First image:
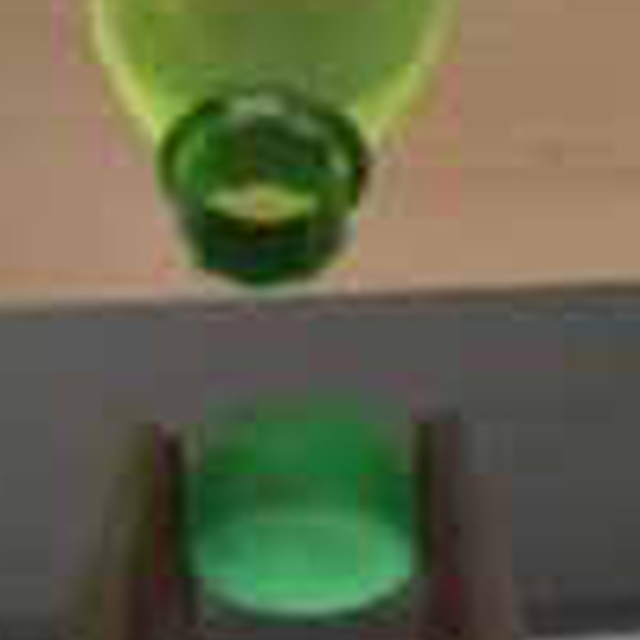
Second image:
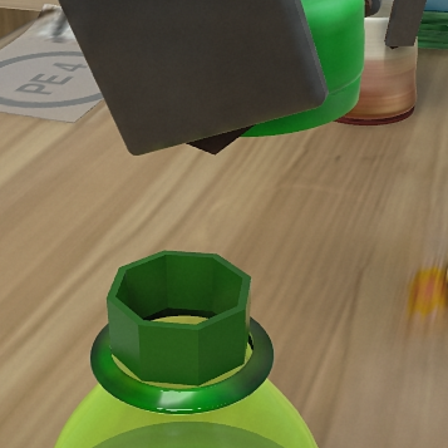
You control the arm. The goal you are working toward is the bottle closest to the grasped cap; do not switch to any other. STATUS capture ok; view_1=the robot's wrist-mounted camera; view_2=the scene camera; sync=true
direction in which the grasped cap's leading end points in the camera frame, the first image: [-0.02, -0.73, 0.69]
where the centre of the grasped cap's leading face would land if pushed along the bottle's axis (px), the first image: (299, 283)
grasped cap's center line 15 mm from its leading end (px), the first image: (301, 565)
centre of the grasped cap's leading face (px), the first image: (301, 468)

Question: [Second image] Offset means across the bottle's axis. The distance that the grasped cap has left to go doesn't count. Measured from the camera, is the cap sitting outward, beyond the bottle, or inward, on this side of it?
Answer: Outward

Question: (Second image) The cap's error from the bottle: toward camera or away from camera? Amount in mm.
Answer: Away from camera, 1.1 mm.
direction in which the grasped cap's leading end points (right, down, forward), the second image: [0.08, 0.82, 0.57]

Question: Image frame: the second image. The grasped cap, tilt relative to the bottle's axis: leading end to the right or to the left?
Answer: right

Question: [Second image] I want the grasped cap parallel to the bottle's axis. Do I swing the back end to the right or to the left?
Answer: right
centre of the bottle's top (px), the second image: (180, 286)
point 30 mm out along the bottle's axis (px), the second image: (175, 114)
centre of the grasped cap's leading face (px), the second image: (257, 97)
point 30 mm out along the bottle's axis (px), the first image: (259, 412)
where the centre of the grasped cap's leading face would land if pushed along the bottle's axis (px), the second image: (251, 283)
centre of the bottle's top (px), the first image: (262, 236)

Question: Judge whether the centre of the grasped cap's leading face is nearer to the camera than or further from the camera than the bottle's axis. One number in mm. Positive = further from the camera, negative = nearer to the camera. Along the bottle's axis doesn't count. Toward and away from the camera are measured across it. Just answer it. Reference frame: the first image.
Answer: 10.5

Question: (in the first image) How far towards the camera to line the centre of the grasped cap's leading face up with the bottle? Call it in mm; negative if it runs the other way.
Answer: 10.5
